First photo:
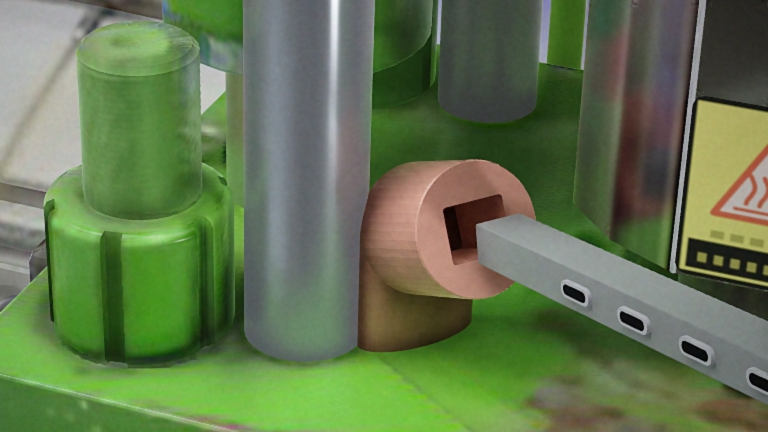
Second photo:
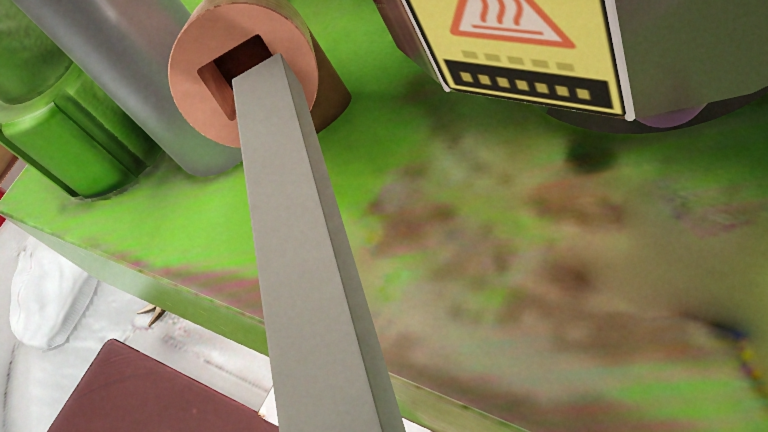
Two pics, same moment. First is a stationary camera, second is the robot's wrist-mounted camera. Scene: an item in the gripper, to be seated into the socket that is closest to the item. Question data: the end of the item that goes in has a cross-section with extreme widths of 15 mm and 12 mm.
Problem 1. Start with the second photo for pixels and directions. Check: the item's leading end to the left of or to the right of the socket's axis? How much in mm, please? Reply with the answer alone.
6.0 mm right

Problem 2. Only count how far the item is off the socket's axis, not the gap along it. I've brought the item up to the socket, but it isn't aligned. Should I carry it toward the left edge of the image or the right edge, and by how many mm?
The left edge, 6.0 mm

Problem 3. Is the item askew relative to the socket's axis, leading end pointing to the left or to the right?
Left

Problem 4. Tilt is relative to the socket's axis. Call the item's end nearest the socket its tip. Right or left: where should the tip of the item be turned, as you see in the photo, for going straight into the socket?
right

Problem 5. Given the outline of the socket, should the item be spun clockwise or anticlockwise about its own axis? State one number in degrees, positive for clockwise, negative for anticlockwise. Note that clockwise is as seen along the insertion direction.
0

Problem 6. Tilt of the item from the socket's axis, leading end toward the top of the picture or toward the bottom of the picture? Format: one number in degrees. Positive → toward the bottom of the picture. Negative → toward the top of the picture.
-12

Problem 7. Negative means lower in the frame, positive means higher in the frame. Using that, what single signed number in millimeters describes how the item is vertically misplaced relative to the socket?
-0.8 mm

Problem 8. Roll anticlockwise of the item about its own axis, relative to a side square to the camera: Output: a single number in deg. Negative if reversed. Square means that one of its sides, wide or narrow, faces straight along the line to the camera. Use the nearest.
20
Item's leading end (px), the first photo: [498, 238]
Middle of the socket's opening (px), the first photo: [477, 229]
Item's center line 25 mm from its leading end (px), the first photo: [546, 260]
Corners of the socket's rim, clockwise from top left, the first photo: [442, 208], [501, 193], [512, 250], [453, 266]
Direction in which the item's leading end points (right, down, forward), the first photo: [-0.47, -0.23, 0.85]
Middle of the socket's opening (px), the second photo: [244, 78]
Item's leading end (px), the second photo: [267, 82]
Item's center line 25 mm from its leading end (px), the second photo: [277, 128]
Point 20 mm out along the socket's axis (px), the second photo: [241, 98]
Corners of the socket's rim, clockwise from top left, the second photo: [195, 70], [258, 32], [292, 86], [230, 122]
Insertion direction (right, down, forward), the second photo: [-0.13, -0.41, 0.90]
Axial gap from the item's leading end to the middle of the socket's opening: 2.2 mm
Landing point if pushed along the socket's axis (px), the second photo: [267, 80]
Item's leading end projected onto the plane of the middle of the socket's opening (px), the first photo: [494, 237]

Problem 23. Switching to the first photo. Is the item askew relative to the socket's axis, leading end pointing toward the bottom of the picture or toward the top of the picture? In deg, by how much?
13° up
